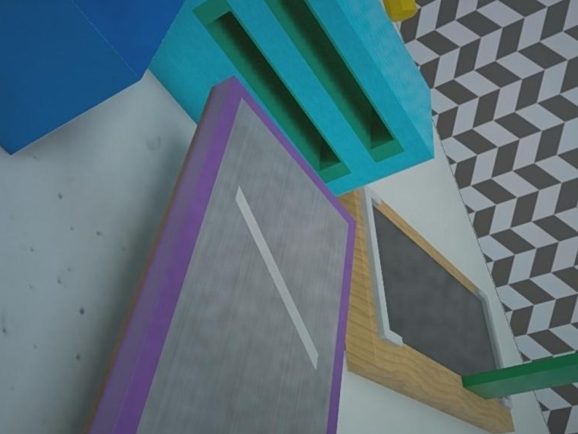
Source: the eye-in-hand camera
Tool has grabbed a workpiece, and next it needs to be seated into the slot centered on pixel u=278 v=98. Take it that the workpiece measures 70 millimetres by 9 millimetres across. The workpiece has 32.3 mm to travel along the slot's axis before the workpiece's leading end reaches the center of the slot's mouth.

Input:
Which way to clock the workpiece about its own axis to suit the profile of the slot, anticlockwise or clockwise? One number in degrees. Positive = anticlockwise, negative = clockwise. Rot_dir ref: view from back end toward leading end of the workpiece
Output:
-1

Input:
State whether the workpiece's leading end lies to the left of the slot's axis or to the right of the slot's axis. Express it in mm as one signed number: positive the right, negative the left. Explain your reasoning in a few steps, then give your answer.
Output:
Leading end at (290, 160), slot at (278, 98)
Gap along the axis ≈ 32.3 mm
Pushed straight in, it lands at (301, 103)
Its miss has a component of 22.9 px to the right
Scale that way ≈ 2.79 px/mm
Offset = 22.9 / 2.79 = 8.2 mm
=> 8.2

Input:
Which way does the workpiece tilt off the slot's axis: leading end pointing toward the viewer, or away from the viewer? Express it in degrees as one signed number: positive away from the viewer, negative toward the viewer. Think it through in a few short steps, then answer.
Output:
If it were straight, the workpiece would be seen about 40° from end-on
It's seen about 43° from end-on
Its back end leans 43 - 40 = 3° away from the viewer, so its leading end points toward the viewer
=> -3
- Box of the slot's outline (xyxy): [206, 10, 341, 171]
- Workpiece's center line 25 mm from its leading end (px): (278, 216)
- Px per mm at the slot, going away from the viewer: 2.3
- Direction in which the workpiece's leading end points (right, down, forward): [0.14, -0.73, 0.67]
